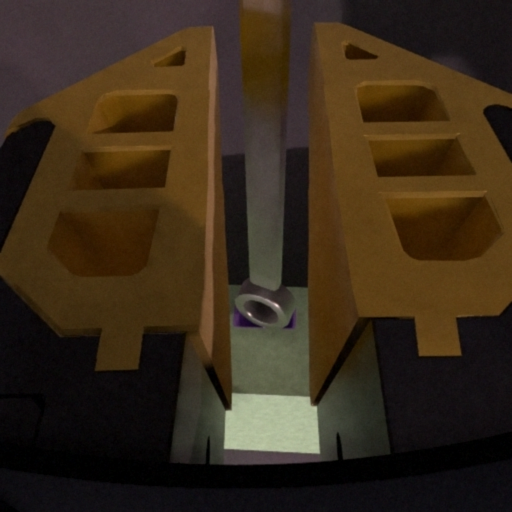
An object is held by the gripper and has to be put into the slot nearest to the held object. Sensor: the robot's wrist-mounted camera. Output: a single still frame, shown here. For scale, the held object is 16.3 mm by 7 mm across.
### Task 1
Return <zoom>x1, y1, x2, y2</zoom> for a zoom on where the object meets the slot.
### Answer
<zoom>160, 180, 360, 380</zoom>
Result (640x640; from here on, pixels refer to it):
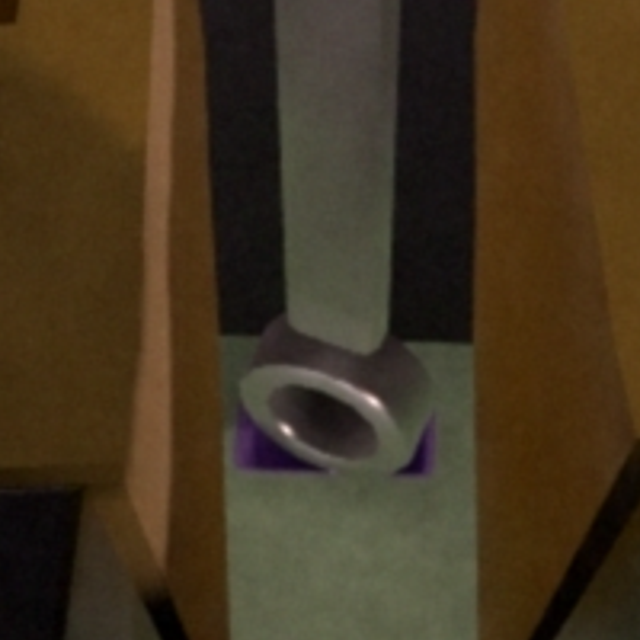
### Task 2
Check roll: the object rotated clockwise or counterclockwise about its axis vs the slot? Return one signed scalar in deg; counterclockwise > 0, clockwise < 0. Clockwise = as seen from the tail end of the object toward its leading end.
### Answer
-20
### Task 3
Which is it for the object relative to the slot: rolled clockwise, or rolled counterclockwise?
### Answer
clockwise
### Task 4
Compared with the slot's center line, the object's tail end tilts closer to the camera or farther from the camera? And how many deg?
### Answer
closer, 1°
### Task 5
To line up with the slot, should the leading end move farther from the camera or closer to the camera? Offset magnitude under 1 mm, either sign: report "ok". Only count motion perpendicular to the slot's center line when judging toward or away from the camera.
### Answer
farther
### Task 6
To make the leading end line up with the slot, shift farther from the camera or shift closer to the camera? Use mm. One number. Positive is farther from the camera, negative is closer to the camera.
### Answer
2
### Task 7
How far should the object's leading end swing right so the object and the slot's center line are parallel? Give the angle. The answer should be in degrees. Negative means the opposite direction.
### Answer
1
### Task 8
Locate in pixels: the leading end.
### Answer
x=337, y=441
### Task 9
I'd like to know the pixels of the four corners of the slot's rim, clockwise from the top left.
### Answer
x=246, y=396, x=428, y=403, x=426, y=475, x=239, y=468
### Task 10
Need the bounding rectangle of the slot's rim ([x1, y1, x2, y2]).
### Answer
[239, 396, 428, 475]
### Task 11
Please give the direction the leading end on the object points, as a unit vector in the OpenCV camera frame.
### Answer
[0.01, 0.60, 0.80]
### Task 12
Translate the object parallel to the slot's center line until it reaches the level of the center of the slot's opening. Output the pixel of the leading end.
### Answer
x=337, y=451
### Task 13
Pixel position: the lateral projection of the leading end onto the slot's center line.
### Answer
x=334, y=425
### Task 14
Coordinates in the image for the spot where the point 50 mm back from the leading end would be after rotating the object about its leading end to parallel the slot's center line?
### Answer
x=329, y=60
